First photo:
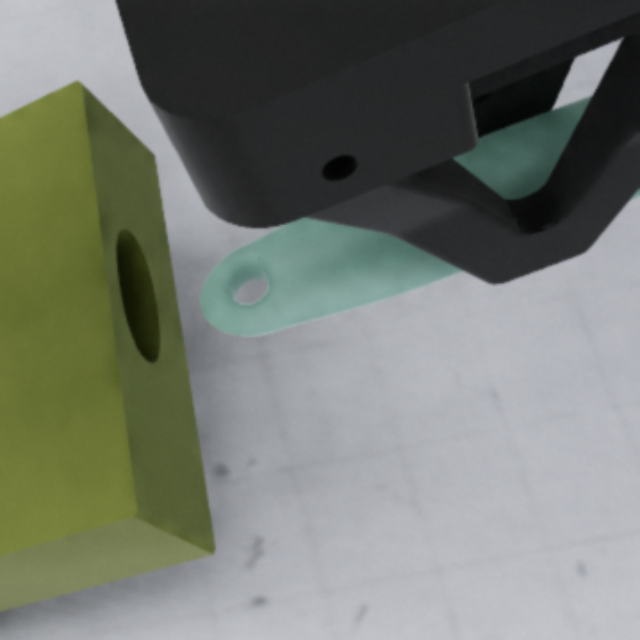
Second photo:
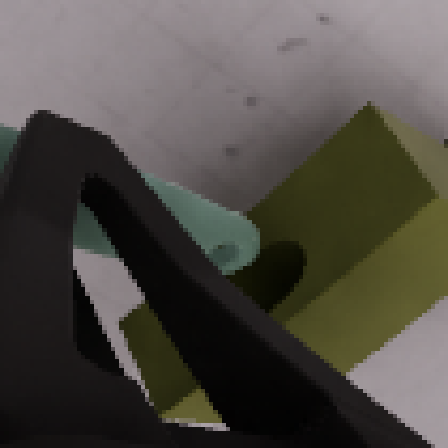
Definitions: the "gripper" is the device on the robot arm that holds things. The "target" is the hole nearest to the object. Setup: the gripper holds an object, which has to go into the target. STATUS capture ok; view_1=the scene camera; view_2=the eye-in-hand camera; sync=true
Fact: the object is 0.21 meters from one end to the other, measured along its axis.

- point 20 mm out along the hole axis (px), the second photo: (196, 268)
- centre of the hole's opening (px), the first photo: (138, 294)
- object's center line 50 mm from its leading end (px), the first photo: (533, 178)
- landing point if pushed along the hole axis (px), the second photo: (282, 263)
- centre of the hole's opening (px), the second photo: (259, 284)

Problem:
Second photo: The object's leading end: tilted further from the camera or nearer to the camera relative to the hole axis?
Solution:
nearer

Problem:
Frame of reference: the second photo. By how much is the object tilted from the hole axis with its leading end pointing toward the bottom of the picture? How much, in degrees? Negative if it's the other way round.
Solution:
0
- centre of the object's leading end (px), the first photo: (201, 311)
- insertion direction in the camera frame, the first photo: [-0.85, 0.29, 0.45]
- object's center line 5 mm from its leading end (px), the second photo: (232, 249)
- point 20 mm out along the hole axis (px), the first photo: (255, 250)

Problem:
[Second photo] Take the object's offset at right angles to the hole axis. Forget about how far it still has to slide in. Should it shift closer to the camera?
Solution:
No

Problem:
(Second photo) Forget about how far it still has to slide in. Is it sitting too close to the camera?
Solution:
Yes
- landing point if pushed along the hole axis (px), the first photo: (145, 331)
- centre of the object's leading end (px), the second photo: (252, 255)
